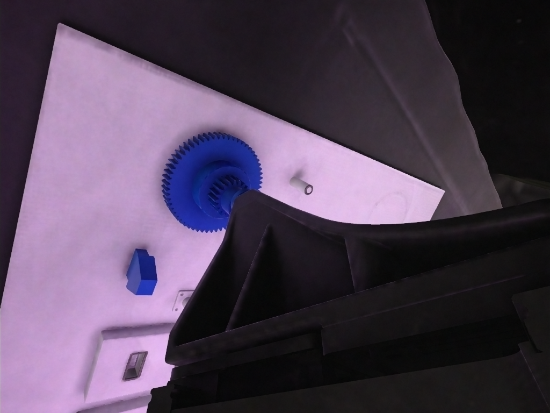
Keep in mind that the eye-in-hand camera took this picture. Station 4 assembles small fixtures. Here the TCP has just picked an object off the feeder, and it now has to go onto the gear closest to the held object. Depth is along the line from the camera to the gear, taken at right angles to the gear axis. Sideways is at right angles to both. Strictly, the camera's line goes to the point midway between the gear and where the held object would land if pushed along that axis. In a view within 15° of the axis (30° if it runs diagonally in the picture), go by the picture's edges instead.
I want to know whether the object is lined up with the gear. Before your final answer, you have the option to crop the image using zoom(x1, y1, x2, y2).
zoom(180, 150, 280, 250)
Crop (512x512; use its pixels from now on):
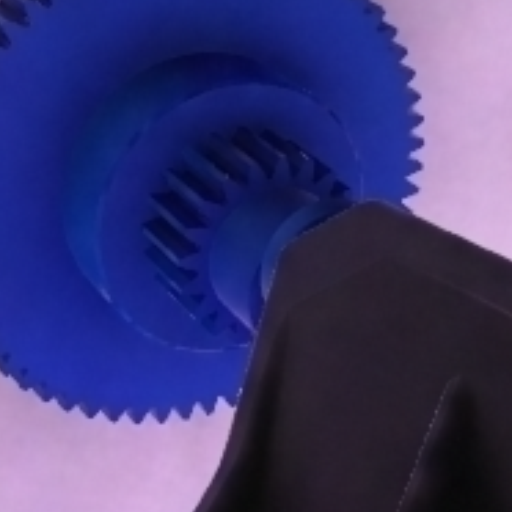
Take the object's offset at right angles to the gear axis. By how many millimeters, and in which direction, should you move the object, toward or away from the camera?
3 mm away from the camera
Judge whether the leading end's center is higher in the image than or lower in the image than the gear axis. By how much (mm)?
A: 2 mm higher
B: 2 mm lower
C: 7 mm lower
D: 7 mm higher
A
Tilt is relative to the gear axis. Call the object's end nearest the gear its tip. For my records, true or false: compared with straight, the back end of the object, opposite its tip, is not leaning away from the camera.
True
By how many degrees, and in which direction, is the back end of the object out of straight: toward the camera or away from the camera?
4°, toward the camera
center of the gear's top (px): (318, 290)
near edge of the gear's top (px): (270, 251)
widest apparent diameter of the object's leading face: 144 px
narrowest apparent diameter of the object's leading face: 120 px
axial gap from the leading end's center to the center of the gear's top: 2 mm
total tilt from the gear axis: 4°
